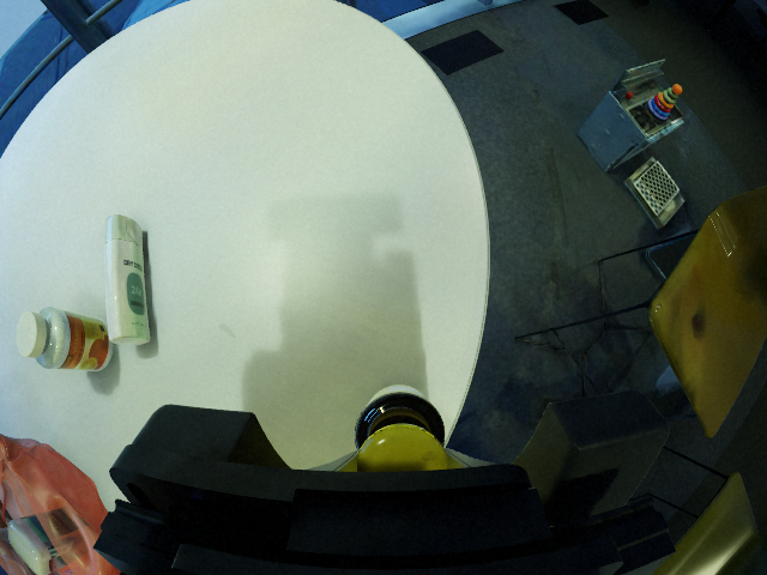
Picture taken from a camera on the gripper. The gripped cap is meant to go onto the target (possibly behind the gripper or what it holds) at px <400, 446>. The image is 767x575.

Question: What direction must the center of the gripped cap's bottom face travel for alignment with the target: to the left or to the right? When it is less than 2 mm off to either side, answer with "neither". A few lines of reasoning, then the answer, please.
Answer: Leading end at [401, 465], target at [400, 446]
Gap along the axis ≈ 7.9 mm
Pushed straight on, it lands at [401, 460]
Its miss has a component of 1.3 px to the right
Scale that way ≈ 2.11 px/mm
Offset = 1.3 / 2.11 = 0.6 mm
Answer: neither
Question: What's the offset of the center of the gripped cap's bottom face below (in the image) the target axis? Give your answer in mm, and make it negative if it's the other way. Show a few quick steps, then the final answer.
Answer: Leading end at [401, 465], target at [400, 446]
Gap along the axis ≈ 7.9 mm
Pushed straight on, it lands at [401, 460]
Its miss has a component of 14.1 px toward the bottom of the picture
Scale that way ≈ 1.96 px/mm
Offset = 14.1 / 1.96 = 7.2 mm
Answer: 7.2
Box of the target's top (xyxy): [367, 415, 433, 477]
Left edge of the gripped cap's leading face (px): [358, 464]
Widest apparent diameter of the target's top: 66 px
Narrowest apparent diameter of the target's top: 62 px
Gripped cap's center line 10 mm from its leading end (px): [401, 470]
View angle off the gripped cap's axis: 13°
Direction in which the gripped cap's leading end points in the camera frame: [0.04, 0.28, 0.96]
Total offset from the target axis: 7.2 mm
